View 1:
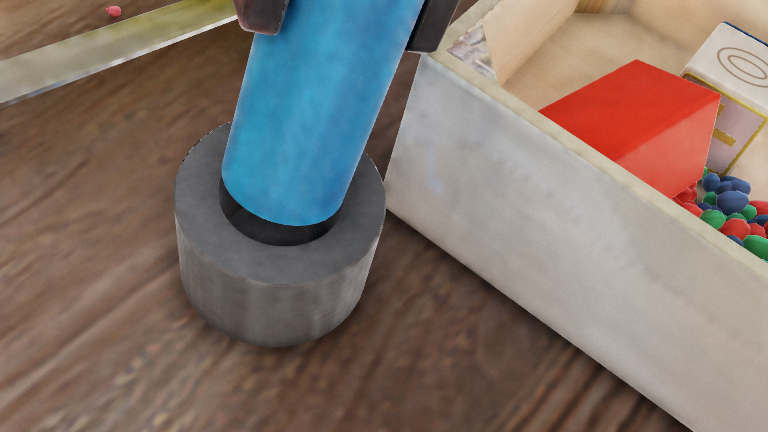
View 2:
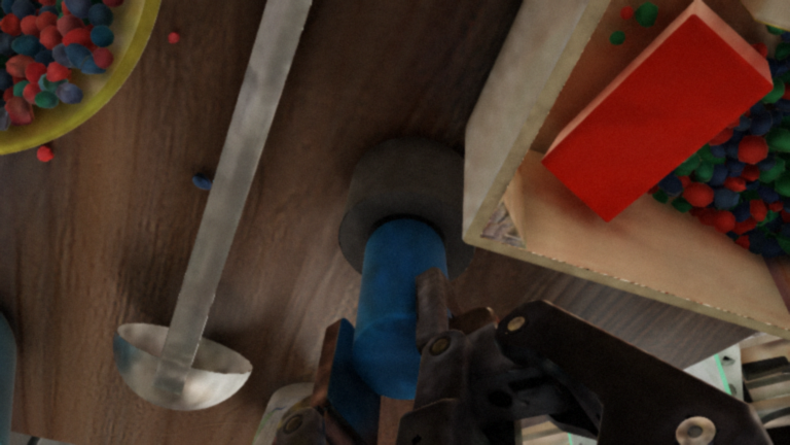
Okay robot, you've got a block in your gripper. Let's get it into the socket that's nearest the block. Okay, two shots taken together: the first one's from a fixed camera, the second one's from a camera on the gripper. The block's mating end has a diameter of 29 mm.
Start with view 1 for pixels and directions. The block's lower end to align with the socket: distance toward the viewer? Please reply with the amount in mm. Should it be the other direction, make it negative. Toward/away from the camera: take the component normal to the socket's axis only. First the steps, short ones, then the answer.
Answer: View 1: leading end at [283, 181], socket at [282, 192]
View 2: leading end at [405, 254], socket at [406, 244]
Let g be the gap along the axis, d the offset away from view 1's camera, and s the offset to the right in view 1
s ≈ -0.1 mm
In view 1 it looks 2.5 mm out along the axis: 0.58 g + 0.81 d = 2.5
In view 2 it looks 3.4 mm out along the axis: 0.69 g - 0.66 d - 0.3 s = 3.4
Solving: g = 4.7 mm, d = -0.2 mm
=> -0.2
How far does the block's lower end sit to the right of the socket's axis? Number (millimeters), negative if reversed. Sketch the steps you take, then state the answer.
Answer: Leading end at [283, 181], socket at [282, 192]
Gap along the axis ≈ 4.7 mm
Pushed straight in, it lands at [282, 193]
Its miss has a component of 0.4 px to the left
Scale that way ≈ 4.25 px/mm
Offset = 0.4 / 4.25 = 0.1 mm
=> -0.1
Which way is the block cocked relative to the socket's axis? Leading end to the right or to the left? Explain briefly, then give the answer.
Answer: Leading end at [283, 181]
30 mm back along its center line: [317, 77]
If it were straight, that would be at [292, 93]
The difference has a component of 24.0 px to the right
At about 4.95 px/mm, that's 24.0 / 4.95 = 4.8 mm
Its back end leans asin(4.8 / 30) = 9° that way, so its leading end points to the left
=> left
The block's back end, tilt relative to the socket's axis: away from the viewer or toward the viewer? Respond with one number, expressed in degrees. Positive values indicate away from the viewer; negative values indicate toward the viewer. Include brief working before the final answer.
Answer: If it were straight, the block would be seen about 36° from end-on
It's seen about 49° from end-on
Its back end leans 49 - 36 = 13° away from the viewer, so its leading end points toward the viewer
=> 13
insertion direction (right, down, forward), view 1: [-0.17, 0.55, 0.82]
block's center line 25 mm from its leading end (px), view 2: [404, 292]
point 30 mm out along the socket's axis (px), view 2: [397, 306]
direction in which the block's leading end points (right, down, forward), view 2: [0.02, -0.45, 0.89]
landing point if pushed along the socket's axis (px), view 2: [406, 245]
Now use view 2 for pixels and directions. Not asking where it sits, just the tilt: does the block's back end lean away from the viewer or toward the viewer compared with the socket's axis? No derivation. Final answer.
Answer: toward
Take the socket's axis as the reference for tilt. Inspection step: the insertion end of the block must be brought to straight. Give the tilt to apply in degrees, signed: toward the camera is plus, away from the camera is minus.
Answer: 15°
